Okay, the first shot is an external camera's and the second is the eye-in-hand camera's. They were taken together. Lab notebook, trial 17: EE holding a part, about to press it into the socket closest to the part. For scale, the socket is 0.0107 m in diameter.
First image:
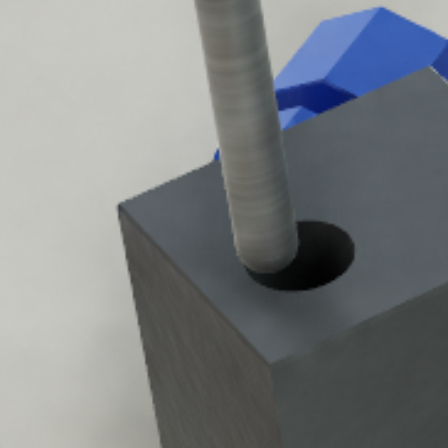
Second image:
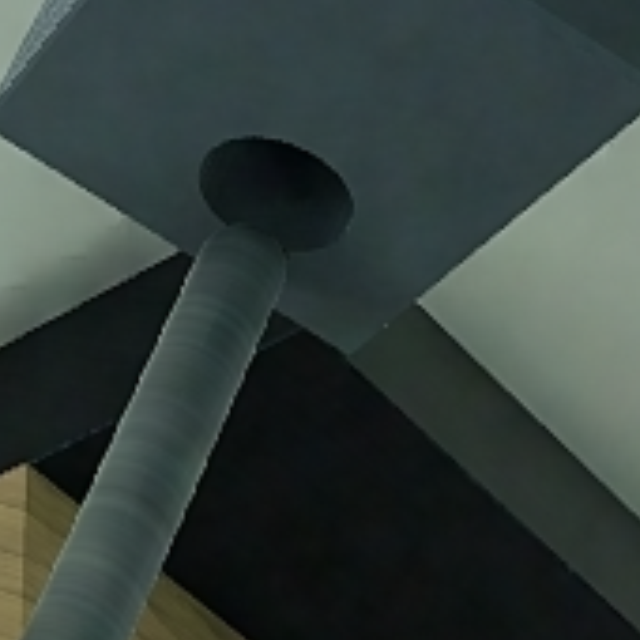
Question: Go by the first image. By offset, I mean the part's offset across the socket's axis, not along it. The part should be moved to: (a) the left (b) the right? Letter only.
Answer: b
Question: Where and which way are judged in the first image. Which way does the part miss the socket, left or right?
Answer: left
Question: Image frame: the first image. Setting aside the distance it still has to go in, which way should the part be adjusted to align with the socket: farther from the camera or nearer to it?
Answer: Farther
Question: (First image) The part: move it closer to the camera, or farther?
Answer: Farther
